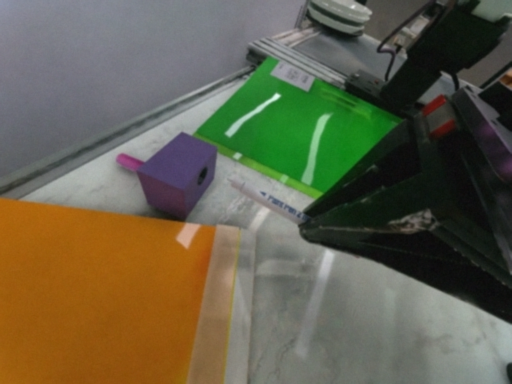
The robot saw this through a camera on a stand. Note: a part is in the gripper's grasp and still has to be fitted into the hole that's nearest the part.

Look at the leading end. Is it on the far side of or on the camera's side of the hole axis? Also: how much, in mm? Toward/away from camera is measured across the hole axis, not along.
Can't tell exactly from this view: probably between 13.0 mm to the camera's side and 2.0 mm to the camera's side. A closer look or another angle would help.
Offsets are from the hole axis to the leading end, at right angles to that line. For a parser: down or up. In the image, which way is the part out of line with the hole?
up
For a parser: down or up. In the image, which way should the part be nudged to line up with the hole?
down
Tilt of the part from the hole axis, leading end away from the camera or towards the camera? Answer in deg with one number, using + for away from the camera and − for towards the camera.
4
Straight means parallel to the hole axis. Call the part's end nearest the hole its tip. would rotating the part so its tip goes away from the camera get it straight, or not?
no
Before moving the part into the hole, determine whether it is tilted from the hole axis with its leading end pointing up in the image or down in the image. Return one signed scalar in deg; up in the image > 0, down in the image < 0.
6
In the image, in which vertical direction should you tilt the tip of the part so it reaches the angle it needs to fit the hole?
Down
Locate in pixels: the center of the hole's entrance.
(202, 176)
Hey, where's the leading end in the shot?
(227, 177)
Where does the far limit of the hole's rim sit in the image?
(205, 176)
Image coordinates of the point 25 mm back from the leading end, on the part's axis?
(256, 194)
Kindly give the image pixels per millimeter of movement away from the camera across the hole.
0.4
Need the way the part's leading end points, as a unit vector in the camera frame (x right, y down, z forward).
[-0.87, -0.48, 0.06]
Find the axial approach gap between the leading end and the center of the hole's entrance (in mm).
18.8
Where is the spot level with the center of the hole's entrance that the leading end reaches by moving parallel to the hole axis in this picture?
(203, 167)
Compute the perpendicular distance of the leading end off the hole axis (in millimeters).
8.6
